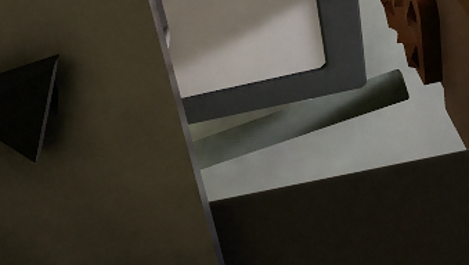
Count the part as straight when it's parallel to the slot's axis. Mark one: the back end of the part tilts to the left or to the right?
right
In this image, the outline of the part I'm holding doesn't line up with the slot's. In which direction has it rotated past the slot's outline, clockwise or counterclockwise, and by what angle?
Counterclockwise, 3°.
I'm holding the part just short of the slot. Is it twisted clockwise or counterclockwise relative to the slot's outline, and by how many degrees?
Counterclockwise, 3 degrees.
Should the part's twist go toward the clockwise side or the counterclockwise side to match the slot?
clockwise
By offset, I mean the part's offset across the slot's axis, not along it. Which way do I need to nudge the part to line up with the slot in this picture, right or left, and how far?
Right, 2.9 mm
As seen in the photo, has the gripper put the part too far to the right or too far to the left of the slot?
It has put it too far to the left.
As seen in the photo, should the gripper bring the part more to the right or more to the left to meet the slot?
It should bring it more to the right.
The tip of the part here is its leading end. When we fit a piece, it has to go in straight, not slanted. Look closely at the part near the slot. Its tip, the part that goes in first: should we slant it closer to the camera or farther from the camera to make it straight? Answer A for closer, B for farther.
A
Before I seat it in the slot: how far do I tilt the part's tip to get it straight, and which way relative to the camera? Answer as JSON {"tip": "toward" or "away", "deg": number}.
{"tip": "toward", "deg": 12}
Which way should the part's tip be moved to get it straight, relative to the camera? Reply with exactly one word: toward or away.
toward
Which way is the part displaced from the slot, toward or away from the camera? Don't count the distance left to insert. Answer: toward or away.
toward
